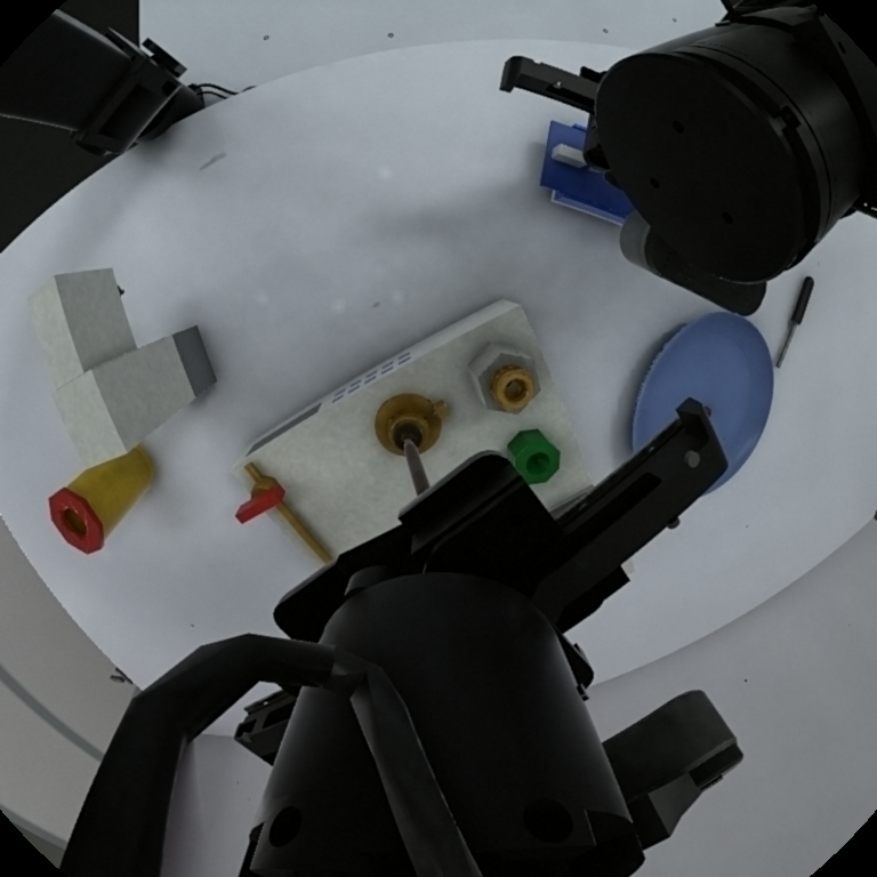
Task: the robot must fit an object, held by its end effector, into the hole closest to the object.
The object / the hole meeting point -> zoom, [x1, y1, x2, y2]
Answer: [340, 360, 460, 480]
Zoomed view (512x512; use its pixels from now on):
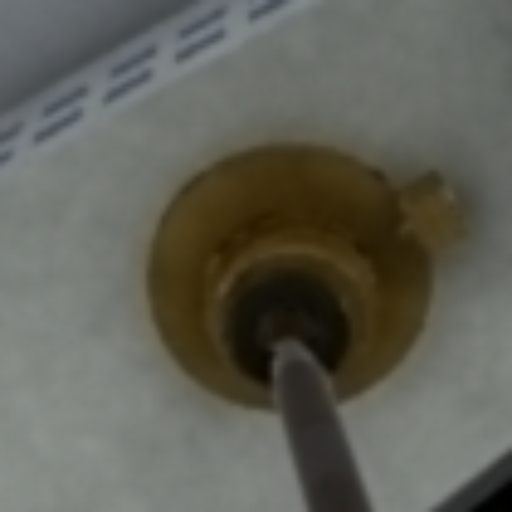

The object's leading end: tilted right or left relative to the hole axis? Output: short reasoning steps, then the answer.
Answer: Leading end at (288, 349)
30 mm back along its center line: (322, 455)
If it were straight, that would be at (296, 449)
The difference has a component of 25.1 px right
At about 7.98 px/mm, that's 25.1 / 7.98 = 3.1 mm
Its rear end leans asin(3.1 / 30) = 6° that way, so its leading end points left
=> left

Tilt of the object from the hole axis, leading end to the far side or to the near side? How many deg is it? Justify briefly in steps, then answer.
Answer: If it were straight, the object would be seen about 25° from end-on
It's seen about 28° from end-on
Its rear end leans 28 - 25 = 3° to the far side, so its leading end points to the near side
=> 3° to the near side

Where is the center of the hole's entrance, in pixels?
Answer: (287, 338)

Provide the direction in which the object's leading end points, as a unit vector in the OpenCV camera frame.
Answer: [-0.21, -0.44, 0.88]

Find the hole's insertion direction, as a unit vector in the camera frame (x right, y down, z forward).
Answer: [-0.10, -0.41, 0.91]

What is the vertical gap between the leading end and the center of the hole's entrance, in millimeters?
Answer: 2.4

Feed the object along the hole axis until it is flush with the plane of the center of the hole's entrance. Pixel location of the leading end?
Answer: (288, 342)

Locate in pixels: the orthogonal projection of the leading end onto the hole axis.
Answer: (288, 345)
